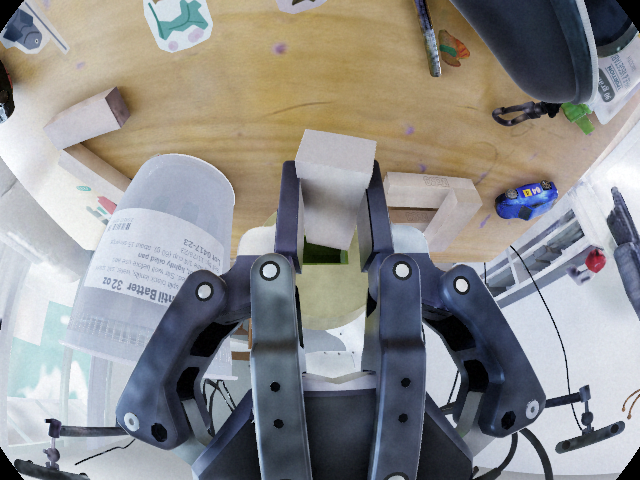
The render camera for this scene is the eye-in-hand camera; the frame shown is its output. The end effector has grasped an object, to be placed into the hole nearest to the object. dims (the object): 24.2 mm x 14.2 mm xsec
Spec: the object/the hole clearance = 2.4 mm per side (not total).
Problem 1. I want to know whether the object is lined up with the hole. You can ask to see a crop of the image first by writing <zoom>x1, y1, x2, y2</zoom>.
<zoom>220, 70, 460, 310</zoom>
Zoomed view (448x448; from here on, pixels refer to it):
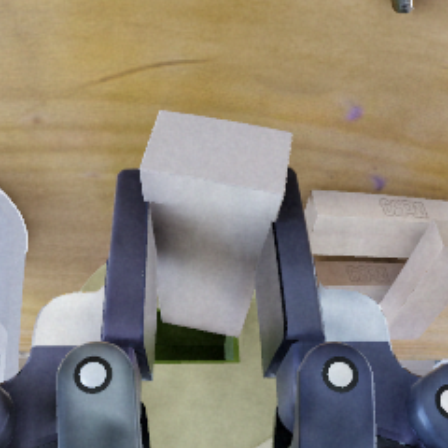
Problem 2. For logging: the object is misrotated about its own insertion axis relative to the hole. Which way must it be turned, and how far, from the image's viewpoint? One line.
counterclockwise 13 degrees
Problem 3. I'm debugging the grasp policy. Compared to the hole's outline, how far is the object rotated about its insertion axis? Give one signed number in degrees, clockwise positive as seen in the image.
13°
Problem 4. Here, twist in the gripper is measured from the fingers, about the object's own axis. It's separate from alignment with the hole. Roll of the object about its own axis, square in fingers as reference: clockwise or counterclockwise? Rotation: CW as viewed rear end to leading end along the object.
Clockwise
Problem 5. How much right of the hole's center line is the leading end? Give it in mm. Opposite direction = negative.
4
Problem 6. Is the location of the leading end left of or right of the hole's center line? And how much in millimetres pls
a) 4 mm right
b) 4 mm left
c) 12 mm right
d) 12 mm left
a
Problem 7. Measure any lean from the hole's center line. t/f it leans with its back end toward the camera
true
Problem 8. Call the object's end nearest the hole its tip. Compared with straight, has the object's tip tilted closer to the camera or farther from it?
Farther from the camera.
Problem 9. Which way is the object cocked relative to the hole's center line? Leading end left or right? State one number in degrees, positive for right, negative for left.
1
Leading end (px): [205, 308]
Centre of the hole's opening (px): [190, 335]
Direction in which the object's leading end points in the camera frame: [0.00, 0.34, 0.94]
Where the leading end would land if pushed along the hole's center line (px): [202, 336]
